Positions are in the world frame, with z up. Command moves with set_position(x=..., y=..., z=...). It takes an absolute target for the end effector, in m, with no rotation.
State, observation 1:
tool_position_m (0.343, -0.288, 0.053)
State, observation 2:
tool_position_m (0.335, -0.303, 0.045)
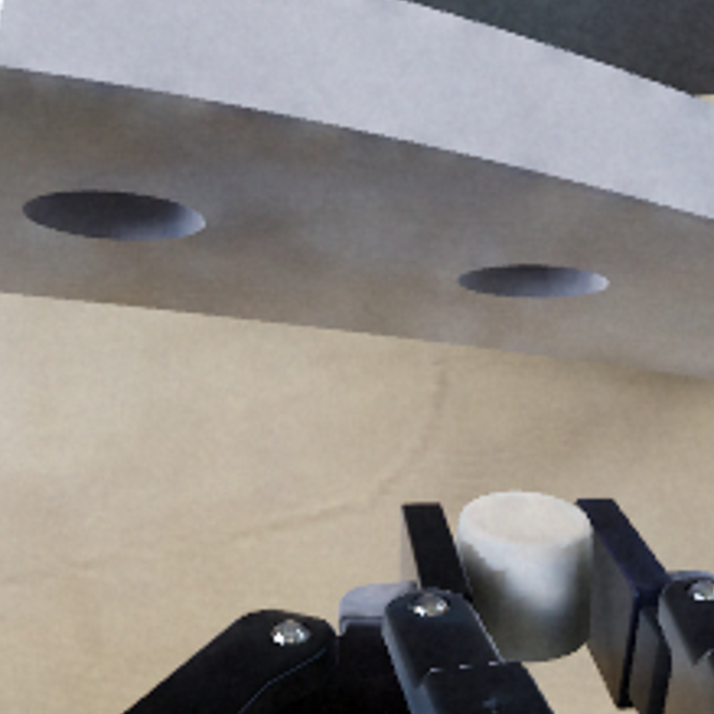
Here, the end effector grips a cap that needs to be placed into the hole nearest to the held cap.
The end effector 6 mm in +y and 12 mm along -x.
set_position(x=0.323, y=-0.297, z=0.045)

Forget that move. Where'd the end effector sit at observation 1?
(0.343, -0.288, 0.053)
